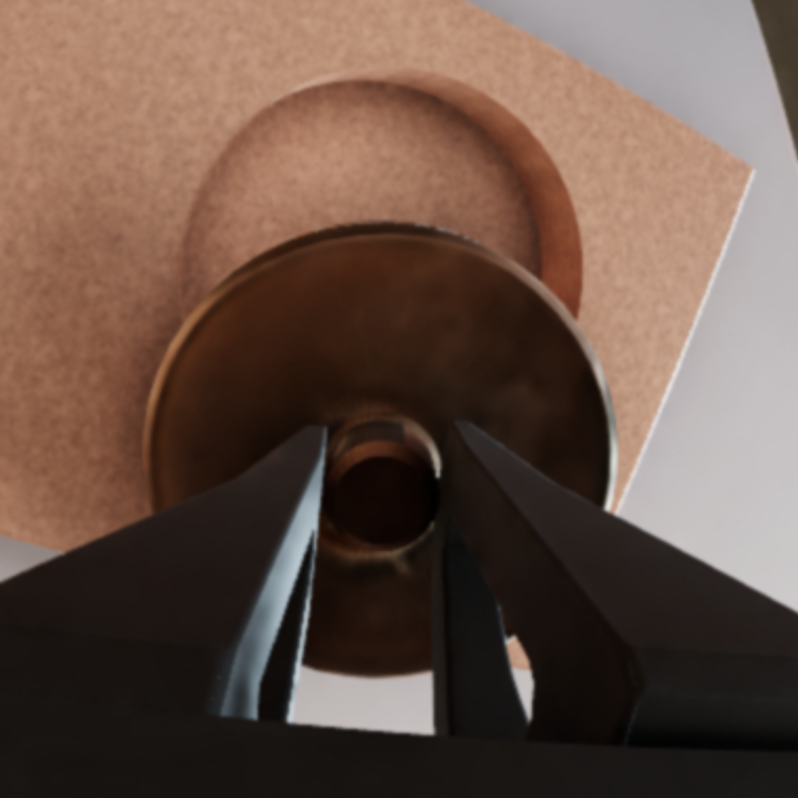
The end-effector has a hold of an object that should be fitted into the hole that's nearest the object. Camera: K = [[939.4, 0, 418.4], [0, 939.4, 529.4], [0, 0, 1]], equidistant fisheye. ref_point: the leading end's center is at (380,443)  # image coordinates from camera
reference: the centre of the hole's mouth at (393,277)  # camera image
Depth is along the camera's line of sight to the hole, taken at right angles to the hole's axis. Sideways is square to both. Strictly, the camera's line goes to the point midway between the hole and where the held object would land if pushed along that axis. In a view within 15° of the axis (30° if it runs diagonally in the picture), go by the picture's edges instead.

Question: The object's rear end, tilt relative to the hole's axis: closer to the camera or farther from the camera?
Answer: closer
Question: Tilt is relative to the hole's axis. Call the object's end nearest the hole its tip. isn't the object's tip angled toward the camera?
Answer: no
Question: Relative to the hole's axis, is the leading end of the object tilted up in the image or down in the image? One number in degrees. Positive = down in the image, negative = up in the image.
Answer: -9
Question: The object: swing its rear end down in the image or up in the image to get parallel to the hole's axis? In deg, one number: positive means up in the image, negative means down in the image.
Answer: 9
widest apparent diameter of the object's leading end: 437 px
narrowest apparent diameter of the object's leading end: 420 px
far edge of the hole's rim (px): (558,370)
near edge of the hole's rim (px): (202,178)
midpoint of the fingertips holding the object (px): (382,463)
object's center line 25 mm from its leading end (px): (381,494)
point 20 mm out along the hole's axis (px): (434,287)
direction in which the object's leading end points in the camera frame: [-0.05, -0.35, 0.93]
